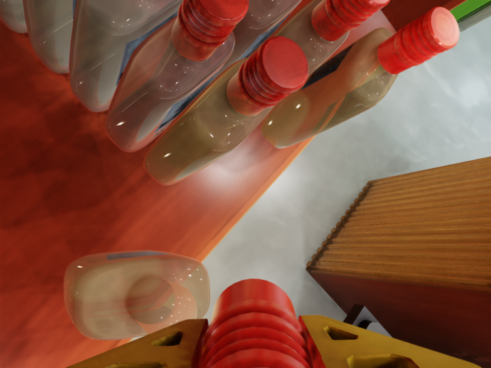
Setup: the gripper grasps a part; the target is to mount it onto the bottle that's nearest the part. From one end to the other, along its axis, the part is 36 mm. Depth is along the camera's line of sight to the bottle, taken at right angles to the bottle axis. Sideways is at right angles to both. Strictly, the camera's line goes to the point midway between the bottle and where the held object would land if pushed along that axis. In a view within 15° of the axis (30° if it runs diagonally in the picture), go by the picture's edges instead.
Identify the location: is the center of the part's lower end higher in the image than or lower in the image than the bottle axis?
higher
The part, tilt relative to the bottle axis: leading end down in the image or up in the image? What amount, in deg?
26° up
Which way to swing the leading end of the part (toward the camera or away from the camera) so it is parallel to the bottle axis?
toward
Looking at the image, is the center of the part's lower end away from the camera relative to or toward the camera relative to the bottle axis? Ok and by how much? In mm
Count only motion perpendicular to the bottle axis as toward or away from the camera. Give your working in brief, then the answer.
Leading end at [253, 316], bottle at [170, 312]
Gap along the axis ≈ 37.7 mm
Pushed straight on, it lands at [205, 297]
Its miss has a component of 24.3 px away from the camera
Scale that way ≈ 2.84 px/mm
Offset = 24.3 / 2.84 = 8.6 mm
Answer: 8.6 mm away
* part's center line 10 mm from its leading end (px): [254, 337]
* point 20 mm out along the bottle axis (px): [187, 324]
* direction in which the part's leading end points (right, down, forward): [0.00, -0.14, 0.99]
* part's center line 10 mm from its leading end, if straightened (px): [272, 324]
